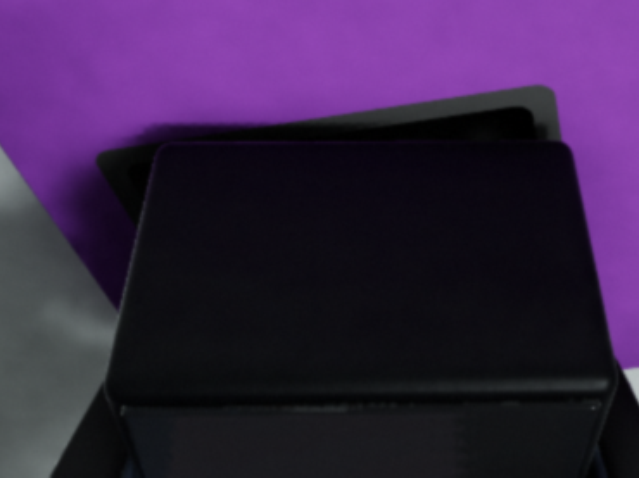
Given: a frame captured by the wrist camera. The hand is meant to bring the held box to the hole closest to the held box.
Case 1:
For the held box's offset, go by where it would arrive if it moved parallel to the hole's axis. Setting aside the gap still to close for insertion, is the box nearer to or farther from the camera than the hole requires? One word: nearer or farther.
nearer
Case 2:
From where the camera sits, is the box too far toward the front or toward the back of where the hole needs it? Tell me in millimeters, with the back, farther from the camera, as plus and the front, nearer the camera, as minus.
-4.1 mm
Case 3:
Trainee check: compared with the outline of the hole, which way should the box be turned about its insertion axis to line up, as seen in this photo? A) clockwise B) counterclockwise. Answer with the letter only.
B
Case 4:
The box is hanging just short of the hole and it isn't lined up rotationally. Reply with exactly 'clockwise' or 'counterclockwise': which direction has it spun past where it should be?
clockwise
